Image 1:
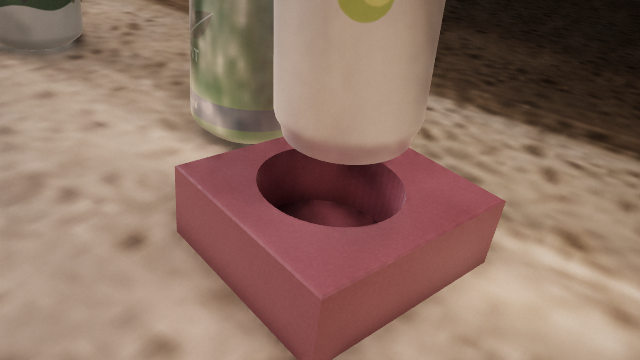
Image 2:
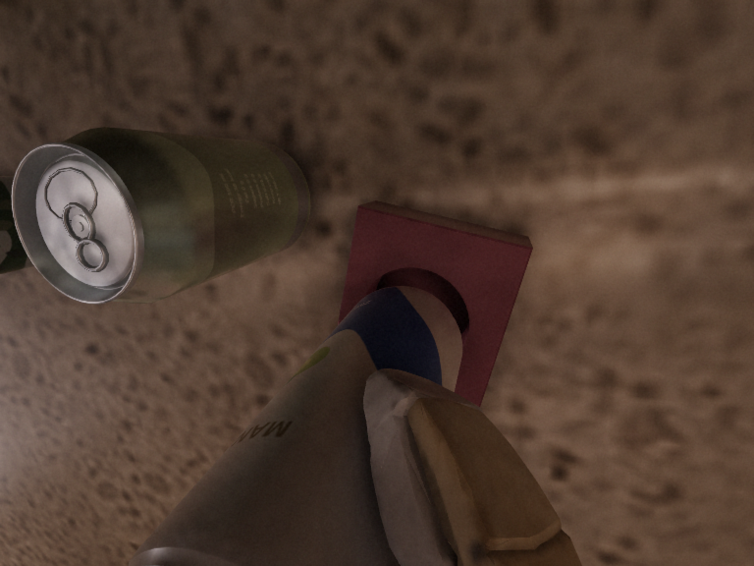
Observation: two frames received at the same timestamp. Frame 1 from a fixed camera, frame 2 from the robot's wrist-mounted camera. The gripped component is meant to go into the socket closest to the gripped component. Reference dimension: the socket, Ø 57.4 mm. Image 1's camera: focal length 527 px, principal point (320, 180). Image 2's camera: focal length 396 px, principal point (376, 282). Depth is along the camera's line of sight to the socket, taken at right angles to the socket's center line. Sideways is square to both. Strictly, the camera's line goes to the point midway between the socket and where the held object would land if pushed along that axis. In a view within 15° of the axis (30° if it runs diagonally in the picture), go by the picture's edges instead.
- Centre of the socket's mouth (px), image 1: (331, 182)
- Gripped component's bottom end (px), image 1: (346, 131)
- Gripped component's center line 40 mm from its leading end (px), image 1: (356, 22)
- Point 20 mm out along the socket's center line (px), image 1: (338, 135)
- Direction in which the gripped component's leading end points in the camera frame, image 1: [-0.05, 0.83, 0.55]
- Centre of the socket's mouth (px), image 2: (412, 321)
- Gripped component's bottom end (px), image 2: (407, 332)
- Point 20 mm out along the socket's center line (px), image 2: (404, 336)
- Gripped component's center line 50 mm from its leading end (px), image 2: (374, 396)
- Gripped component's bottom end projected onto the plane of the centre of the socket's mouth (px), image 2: (416, 316)
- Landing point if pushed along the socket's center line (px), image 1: (339, 181)
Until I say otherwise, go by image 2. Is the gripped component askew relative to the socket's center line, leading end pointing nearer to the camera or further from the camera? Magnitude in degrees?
Nearer, 4°
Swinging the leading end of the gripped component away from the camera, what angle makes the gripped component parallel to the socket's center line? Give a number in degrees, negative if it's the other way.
4
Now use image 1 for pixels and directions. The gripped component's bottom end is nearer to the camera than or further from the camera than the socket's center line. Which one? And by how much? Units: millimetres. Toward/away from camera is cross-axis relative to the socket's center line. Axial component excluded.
Further, 1 mm
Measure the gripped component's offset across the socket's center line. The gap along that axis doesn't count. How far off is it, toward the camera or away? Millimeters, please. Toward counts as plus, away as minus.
-1 mm
